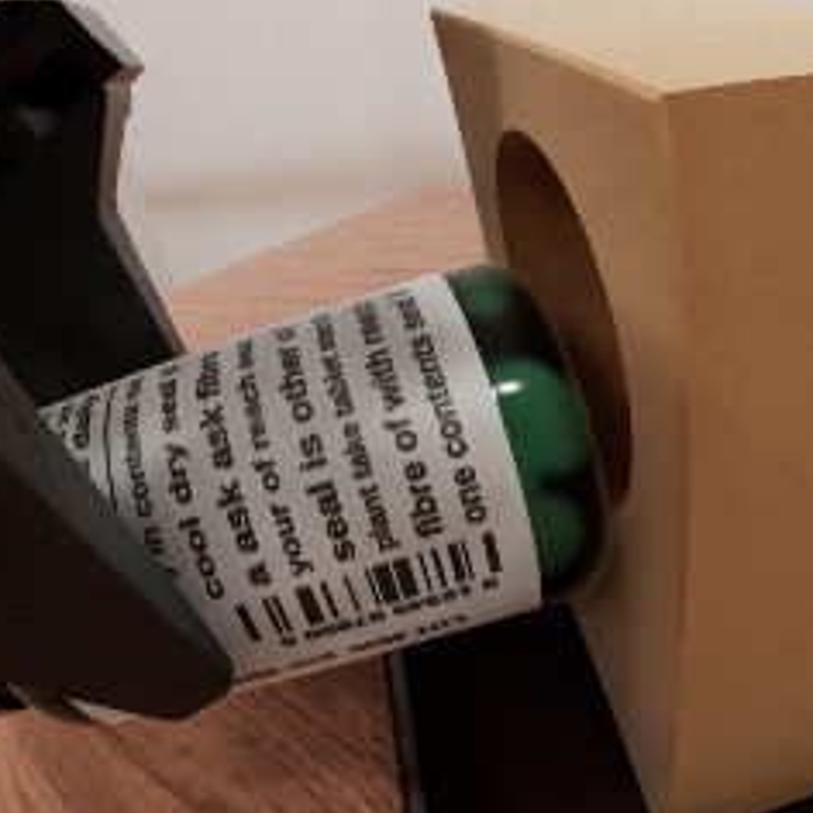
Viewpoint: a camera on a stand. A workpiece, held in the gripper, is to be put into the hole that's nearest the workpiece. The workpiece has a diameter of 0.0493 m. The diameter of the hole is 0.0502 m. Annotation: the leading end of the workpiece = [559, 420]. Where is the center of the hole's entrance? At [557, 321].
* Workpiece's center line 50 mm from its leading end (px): [227, 520]
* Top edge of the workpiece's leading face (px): [511, 267]
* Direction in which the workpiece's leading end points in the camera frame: [0.95, -0.28, -0.15]
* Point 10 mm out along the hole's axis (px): [483, 340]
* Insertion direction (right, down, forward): [0.96, -0.26, -0.13]
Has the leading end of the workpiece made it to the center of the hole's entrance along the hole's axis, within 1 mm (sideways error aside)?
Yes
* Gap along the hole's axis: 0.8 mm
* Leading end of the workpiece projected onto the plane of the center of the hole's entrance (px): [564, 418]
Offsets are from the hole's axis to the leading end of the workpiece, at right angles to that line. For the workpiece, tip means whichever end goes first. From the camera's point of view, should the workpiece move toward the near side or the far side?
Toward the near side.
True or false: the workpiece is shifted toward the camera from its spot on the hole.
False
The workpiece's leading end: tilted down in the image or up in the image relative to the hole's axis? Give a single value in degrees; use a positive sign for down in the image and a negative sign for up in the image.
-2
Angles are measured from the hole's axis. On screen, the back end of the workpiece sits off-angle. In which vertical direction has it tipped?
Down
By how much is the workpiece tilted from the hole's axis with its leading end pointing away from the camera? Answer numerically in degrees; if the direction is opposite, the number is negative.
-1
